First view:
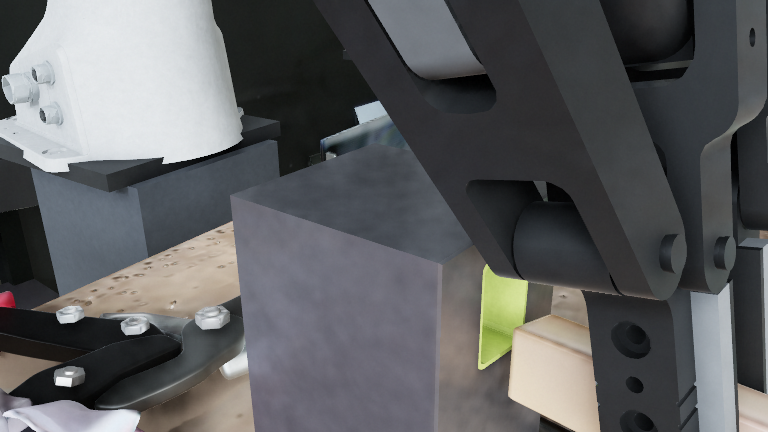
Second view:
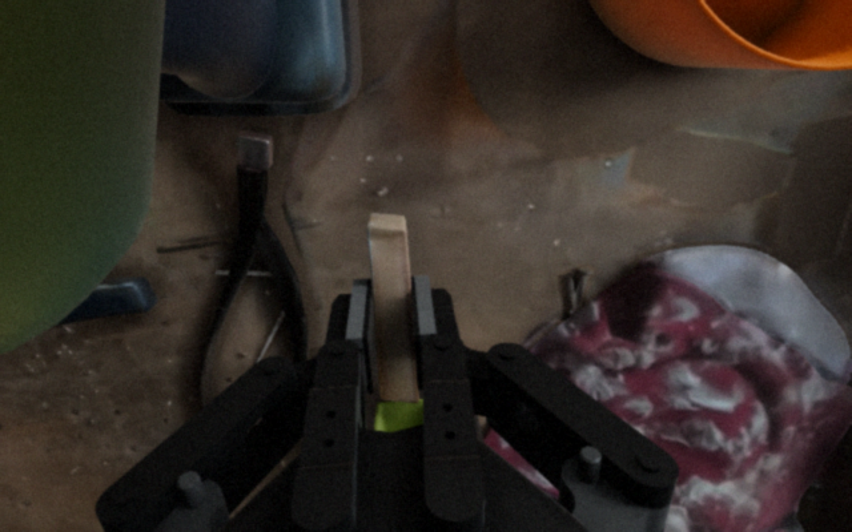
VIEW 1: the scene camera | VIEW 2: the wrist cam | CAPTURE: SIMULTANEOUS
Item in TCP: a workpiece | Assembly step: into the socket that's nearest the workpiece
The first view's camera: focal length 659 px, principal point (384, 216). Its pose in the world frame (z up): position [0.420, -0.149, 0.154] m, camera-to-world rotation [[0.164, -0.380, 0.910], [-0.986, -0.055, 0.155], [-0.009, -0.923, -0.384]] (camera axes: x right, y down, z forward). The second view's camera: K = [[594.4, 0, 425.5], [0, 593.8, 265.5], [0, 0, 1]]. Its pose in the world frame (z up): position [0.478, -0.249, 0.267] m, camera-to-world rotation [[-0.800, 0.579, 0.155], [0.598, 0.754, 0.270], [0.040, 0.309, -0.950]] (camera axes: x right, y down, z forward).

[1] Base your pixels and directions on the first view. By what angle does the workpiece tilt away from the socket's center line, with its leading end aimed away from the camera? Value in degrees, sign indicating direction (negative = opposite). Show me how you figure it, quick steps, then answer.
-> Leading end at (525, 354)
10 mm back along its center line: (565, 372)
If it were straight, that would be at (567, 370)
The difference has a component of 1.3 px closer to the camera
At about 1.4 px/mm, that's 1.3 / 1.4 = 0.9 mm
Its back end leans asin(0.9 / 10) = 5° that way, so its leading end points farther from the camera
Answer: +5
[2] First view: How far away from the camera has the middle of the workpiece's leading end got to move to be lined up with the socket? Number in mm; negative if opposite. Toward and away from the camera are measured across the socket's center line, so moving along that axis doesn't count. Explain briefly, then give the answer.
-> The first view: leading end at (525, 354), socket at (505, 306)
The second view: leading end at (400, 391), socket at (404, 419)
Let g be the gap along the axis, d the offset away from the first view's camera, and s the offset downward in the first view
s ≈ 8.4 mm
In the first view it looks 7.4 mm out along the axis: 0.92 g + 0.39 d - 0.01 s = 7.4
In the second view it looks 0.4 mm across the axis (right is positive): -0.77 d + 0.64 s = 0.4
Solving: g = 5.4 mm, d = 6.5 mm
Answer: -6.5
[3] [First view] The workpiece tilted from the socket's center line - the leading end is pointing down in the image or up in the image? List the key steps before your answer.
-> Leading end at (525, 354)
10 mm back along its center line: (565, 372)
If it were straight, that would be at (567, 370)
The difference has a component of 2.3 px down in the image
At about 4.71 px/mm, that's 2.3 / 4.71 = 0.5 mm
Its back end leans asin(0.5 / 10) = 3° that way, so its leading end points up in the image
Answer: up
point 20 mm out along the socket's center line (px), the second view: (395, 370)
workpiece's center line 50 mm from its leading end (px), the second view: (393, 265)
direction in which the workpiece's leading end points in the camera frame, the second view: [0.04, 0.95, 0.32]
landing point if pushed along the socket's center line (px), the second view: (402, 403)
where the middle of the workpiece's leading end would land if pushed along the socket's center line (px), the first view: (503, 345)
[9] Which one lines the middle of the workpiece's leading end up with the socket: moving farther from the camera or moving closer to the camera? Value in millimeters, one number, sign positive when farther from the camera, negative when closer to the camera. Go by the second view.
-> -10.6
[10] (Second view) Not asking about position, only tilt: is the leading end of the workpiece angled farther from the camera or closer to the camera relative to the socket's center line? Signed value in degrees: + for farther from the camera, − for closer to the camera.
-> +1
